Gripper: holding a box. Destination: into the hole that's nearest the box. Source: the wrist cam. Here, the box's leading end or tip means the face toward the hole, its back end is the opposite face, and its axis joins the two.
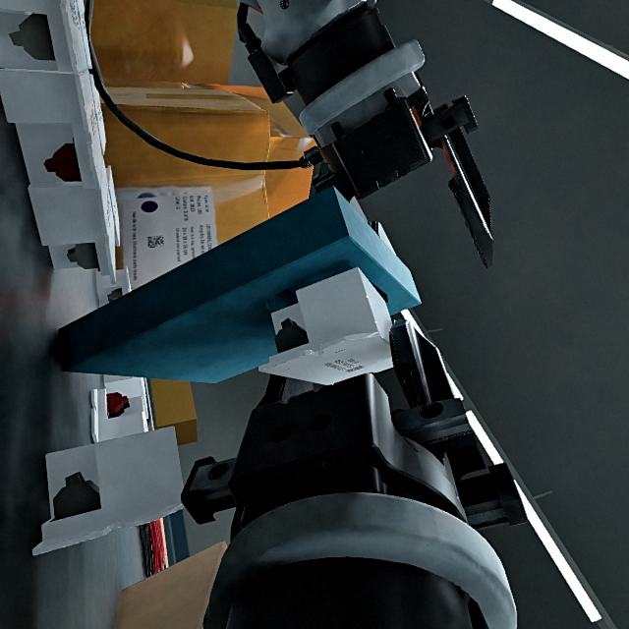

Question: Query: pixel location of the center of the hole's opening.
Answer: [331, 302]
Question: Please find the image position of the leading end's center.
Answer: [331, 306]
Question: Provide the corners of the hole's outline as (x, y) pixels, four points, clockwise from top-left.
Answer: [252, 304], [345, 262], [395, 300], [321, 330]
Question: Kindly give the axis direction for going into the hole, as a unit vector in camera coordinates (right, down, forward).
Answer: [-0.25, -0.91, 0.32]
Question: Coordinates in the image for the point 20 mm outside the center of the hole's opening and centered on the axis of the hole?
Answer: [344, 345]
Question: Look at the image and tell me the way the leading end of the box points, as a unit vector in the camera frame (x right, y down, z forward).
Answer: [-0.26, -0.92, 0.30]
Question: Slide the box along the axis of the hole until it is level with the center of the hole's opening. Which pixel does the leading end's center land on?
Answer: [329, 298]
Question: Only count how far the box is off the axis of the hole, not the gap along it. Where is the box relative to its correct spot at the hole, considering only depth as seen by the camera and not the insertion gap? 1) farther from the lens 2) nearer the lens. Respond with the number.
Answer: 2
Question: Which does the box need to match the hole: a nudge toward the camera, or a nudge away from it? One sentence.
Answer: It needs a nudge away from the camera.
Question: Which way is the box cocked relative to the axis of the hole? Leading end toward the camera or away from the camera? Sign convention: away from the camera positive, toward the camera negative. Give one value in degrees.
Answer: -1
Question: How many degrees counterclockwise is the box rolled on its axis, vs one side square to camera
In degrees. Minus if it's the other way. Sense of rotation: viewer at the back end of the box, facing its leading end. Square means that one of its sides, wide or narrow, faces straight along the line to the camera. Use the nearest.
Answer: 13
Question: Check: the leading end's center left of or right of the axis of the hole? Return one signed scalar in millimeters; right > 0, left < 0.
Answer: 0
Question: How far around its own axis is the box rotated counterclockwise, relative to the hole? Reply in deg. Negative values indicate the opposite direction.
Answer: -6
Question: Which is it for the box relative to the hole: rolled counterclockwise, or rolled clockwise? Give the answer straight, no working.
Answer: clockwise
